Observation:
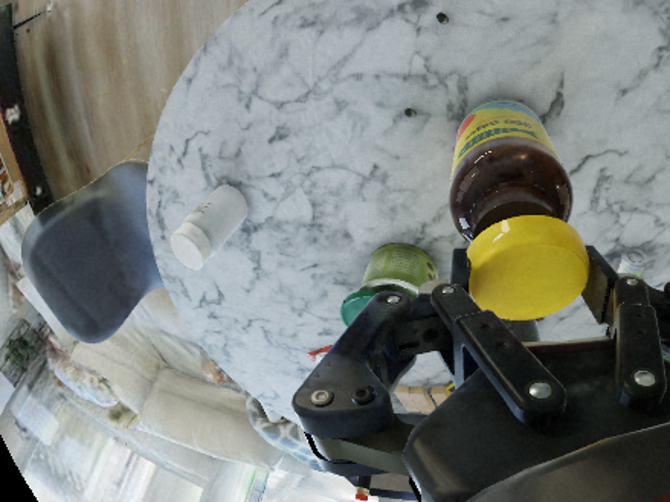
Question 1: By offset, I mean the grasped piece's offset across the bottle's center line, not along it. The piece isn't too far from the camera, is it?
No, it isn't.

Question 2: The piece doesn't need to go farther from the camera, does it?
Yes, it does.

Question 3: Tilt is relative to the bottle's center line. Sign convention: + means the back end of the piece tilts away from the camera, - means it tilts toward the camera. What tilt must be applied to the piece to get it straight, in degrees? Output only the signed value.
-7

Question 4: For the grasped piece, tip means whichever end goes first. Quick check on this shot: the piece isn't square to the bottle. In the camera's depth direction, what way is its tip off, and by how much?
Toward the camera, 7°

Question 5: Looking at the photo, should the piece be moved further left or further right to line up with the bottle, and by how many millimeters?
Further left, 1.9 mm
